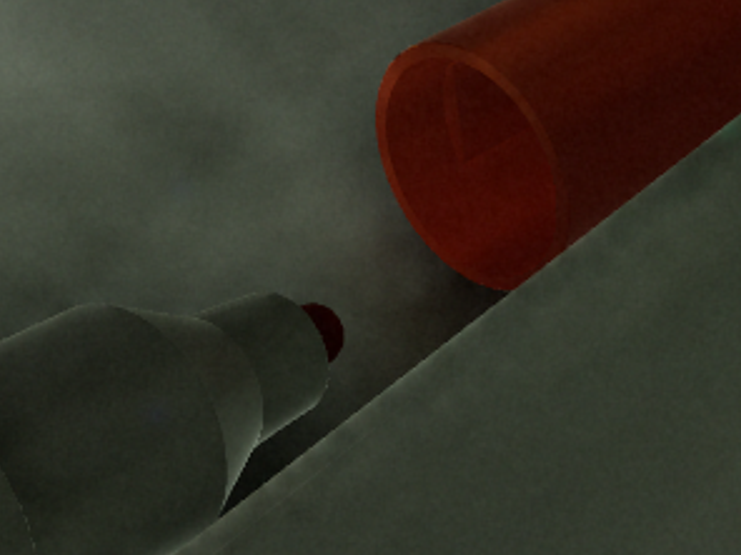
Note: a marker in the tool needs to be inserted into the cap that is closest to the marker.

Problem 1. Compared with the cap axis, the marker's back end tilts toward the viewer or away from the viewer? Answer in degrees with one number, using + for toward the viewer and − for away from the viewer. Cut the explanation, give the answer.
8

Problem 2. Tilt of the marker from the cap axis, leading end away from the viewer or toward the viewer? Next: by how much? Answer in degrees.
8° away

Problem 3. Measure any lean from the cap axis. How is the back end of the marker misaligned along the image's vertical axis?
Tilted up

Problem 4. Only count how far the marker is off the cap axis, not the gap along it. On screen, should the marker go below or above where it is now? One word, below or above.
above

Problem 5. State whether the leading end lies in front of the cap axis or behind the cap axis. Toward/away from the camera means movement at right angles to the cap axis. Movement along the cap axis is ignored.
in front

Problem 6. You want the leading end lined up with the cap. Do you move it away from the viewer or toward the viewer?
away
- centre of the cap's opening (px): [469, 168]
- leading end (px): [331, 325]
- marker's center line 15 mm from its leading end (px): [142, 421]
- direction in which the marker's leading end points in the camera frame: [0.61, -0.36, 0.70]
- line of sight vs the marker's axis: 48°
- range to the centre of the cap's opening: 19.4 cm
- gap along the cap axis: 17 mm
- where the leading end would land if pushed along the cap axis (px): [534, 210]
